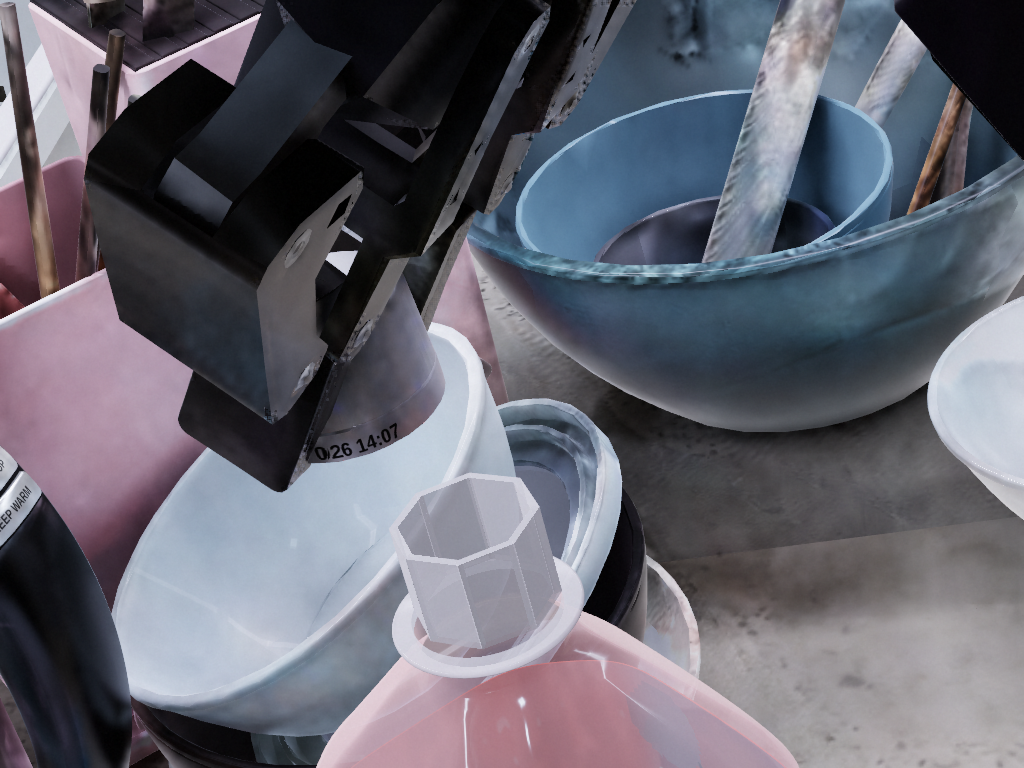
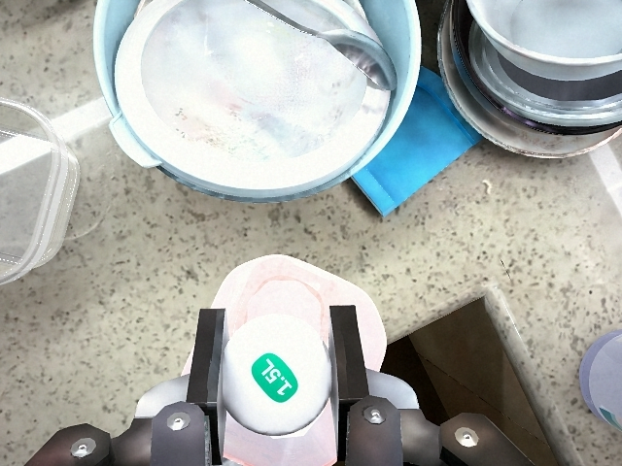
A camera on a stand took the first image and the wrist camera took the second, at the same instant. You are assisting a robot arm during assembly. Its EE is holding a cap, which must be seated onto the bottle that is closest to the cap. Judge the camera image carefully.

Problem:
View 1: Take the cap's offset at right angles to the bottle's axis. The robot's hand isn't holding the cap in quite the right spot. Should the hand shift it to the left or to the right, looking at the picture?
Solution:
It should shift it to the right.
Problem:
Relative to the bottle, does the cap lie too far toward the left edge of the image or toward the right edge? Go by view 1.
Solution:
It lies too far toward the left edge.
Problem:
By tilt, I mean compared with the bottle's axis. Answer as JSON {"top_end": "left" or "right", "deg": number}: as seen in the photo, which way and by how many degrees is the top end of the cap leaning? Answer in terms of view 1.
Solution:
{"top_end": "left", "deg": 1.9}
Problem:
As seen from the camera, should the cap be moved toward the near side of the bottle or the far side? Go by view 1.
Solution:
near
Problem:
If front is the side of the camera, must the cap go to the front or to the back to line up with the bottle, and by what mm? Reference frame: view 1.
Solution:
To the front, 7 mm.
